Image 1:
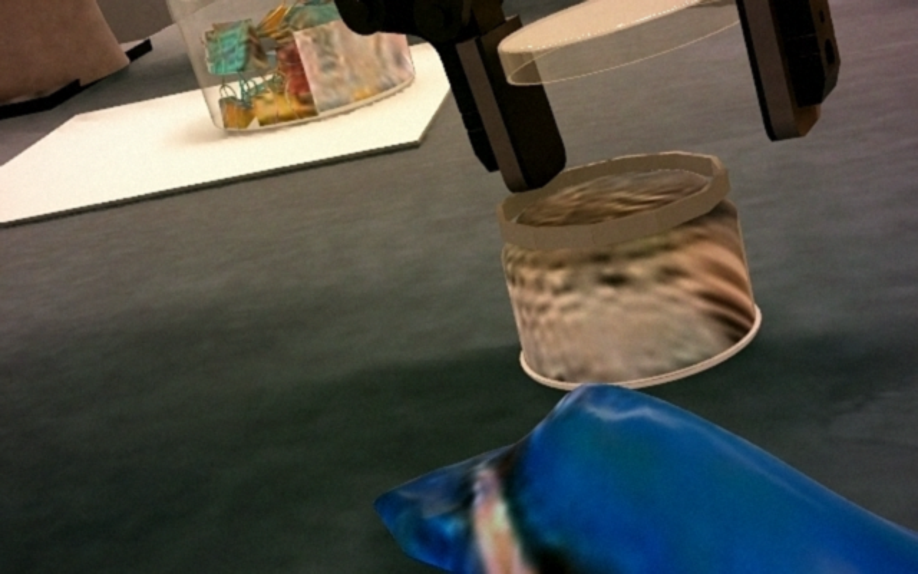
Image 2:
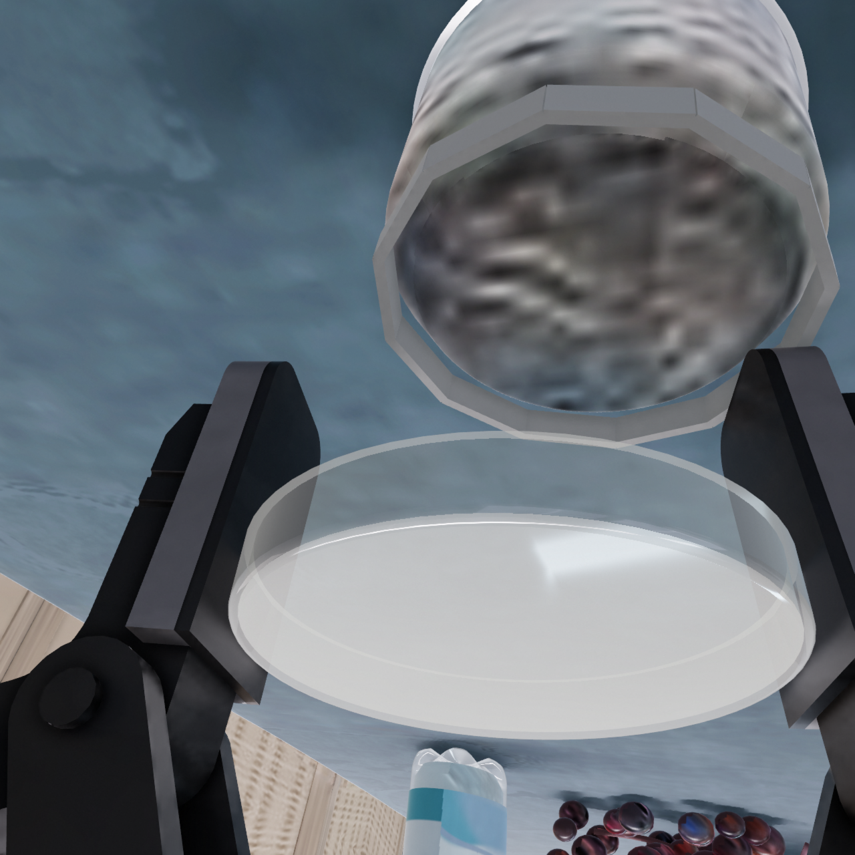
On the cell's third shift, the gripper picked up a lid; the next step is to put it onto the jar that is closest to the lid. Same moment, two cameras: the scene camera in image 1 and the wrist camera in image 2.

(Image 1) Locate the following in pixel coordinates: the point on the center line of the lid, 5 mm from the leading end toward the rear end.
(627,18)
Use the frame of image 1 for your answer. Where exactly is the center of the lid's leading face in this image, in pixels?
(633,39)
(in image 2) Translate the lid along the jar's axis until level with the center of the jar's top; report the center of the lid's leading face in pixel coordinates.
(531,392)
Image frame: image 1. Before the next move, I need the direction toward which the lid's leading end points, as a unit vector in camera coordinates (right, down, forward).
[0.31, 0.92, 0.26]
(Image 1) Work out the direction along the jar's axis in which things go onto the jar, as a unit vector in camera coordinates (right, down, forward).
[0.22, 0.93, 0.30]
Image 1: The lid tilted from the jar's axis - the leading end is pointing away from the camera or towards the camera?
Towards
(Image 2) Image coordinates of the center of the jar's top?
(587,316)
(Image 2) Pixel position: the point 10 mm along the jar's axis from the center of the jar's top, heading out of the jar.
(584,379)
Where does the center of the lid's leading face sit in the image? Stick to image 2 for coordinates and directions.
(508,592)
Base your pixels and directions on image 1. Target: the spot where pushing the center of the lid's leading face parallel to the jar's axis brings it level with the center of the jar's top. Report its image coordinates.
(657,166)
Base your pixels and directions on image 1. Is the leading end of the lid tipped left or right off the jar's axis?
Right
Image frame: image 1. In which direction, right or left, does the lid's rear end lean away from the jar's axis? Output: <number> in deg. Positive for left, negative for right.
5
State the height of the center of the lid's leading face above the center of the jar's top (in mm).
29.4 mm
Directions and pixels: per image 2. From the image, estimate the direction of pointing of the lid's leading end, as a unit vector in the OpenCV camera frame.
[0.08, -0.79, 0.61]
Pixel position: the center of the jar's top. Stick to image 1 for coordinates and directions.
(608,188)
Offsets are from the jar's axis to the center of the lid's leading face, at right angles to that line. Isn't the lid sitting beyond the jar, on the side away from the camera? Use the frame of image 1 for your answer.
Yes
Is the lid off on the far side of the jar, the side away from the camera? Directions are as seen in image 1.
Yes
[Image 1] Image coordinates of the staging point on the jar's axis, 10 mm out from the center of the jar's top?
(600,145)
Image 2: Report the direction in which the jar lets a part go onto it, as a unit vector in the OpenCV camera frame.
[0.17, -0.79, 0.59]
